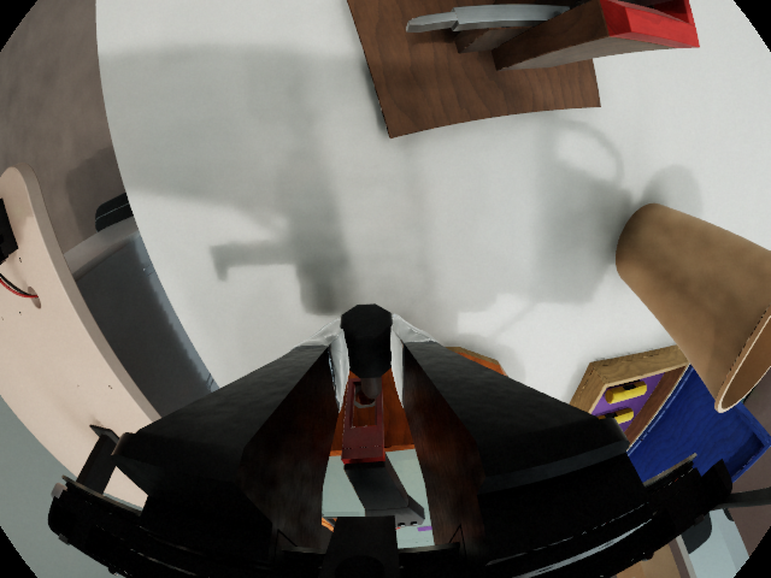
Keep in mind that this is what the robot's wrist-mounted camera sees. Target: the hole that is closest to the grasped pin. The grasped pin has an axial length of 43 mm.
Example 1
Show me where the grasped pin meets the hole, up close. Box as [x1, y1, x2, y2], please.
[310, 330, 440, 460]
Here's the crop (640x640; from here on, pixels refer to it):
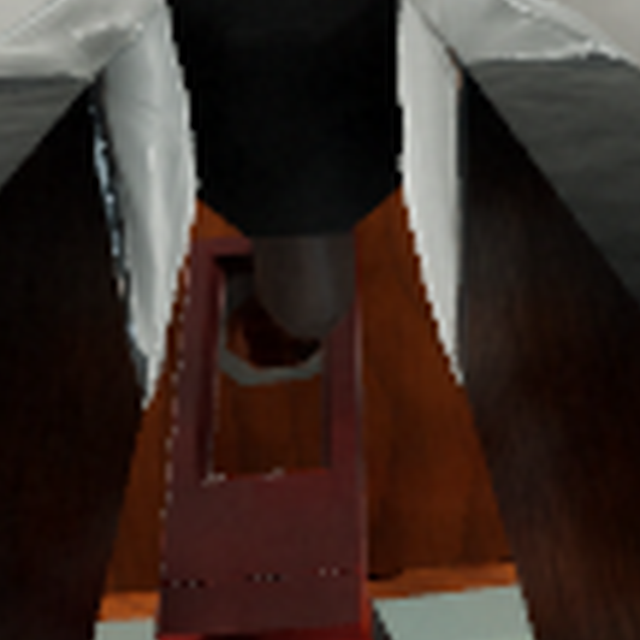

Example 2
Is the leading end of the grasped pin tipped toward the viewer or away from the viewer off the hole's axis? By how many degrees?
Away, 9°

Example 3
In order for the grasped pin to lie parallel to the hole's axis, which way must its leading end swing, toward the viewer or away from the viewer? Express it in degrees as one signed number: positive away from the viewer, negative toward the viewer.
-9

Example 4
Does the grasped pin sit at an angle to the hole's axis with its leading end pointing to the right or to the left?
Left

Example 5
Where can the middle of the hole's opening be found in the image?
[266, 357]

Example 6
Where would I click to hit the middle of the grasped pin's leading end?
[310, 316]

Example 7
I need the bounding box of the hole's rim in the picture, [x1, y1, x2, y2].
[201, 249, 325, 476]

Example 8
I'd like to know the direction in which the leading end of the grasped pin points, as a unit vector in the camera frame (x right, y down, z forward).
[0.02, 0.81, 0.59]

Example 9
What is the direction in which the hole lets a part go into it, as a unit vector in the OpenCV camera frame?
[0.19, 0.85, 0.49]

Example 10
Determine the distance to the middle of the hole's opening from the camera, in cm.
13.6 cm

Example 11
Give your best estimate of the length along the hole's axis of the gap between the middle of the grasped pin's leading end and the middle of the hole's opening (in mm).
4 mm

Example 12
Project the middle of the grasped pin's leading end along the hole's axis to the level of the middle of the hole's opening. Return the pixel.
[320, 345]

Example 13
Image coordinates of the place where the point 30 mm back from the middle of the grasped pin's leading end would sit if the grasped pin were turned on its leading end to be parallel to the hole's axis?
[223, 52]
